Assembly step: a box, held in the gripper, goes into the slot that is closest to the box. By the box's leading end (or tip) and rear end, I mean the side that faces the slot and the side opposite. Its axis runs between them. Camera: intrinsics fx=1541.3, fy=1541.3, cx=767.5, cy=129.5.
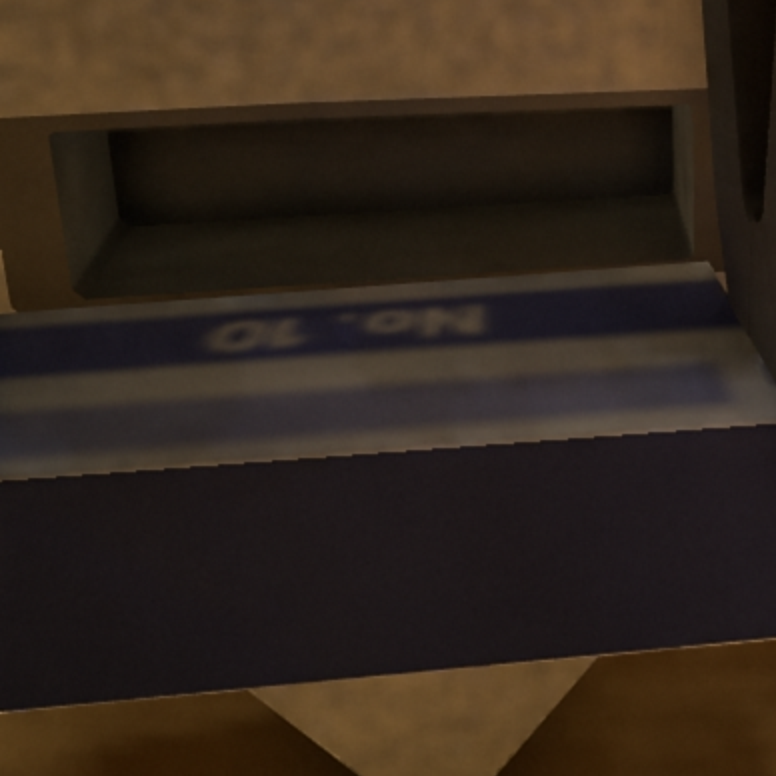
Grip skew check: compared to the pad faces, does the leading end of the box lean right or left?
Right

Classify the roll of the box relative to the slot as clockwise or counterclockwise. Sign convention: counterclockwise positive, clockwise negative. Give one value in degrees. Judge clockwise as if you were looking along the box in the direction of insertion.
0

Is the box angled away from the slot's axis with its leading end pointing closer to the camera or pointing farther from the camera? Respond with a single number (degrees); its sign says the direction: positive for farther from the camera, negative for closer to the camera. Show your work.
Leading end at [356, 375]
20 mm back along its center line: [320, 512]
If it were straight, that would be at [325, 537]
The difference has a component of 23.8 px closer to the camera
At about 15.97 px/mm, that's 23.8 / 15.97 = 1.5 mm
Its rear end leans asin(1.5 / 20) = 4° that way, so its leading end points farther from the camera
Final answer: 4

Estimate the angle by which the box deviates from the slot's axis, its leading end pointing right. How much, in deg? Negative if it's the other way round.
1

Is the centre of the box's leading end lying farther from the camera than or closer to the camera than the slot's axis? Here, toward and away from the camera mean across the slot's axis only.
Farther

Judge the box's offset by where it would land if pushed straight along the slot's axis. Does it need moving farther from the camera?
No.

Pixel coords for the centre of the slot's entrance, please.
[387, 198]

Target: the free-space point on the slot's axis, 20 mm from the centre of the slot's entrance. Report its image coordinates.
[368, 295]

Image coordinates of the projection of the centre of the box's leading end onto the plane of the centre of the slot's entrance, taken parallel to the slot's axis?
[383, 233]

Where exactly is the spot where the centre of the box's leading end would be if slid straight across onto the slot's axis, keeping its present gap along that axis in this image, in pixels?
[360, 332]
